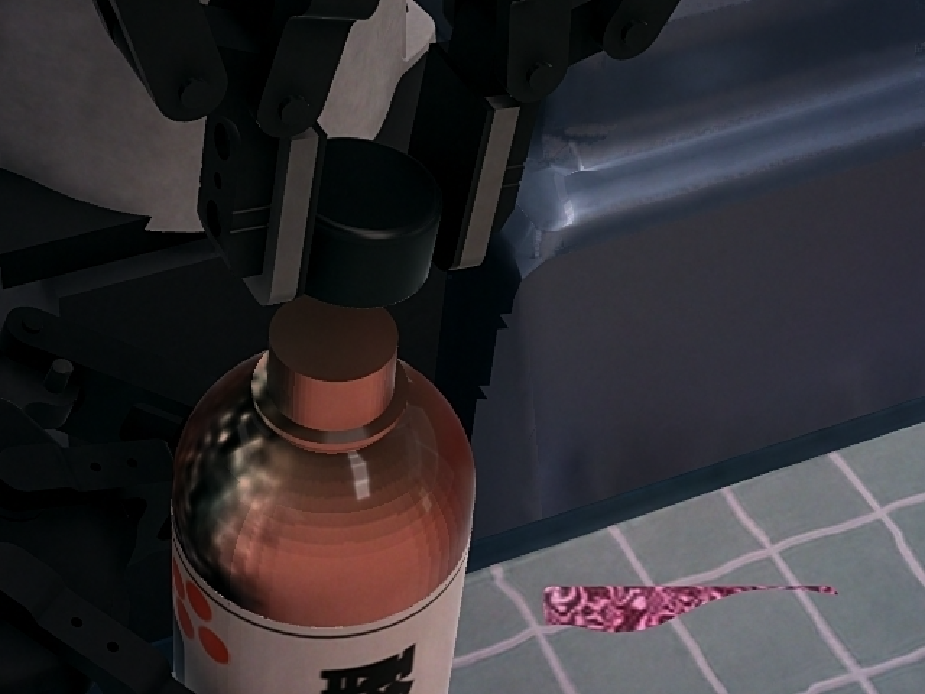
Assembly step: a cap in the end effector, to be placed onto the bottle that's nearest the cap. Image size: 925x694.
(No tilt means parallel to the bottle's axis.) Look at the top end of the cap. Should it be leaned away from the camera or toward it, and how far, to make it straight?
Toward the camera, 5 degrees

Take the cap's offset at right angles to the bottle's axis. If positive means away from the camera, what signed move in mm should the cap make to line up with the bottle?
+3.8 mm

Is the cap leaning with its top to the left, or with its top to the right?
Top to the right

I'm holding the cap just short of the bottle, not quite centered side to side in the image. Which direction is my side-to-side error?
Rightward.

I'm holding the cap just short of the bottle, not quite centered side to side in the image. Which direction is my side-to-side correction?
Leftward.

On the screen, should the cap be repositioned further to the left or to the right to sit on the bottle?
It should be repositioned further to the left.
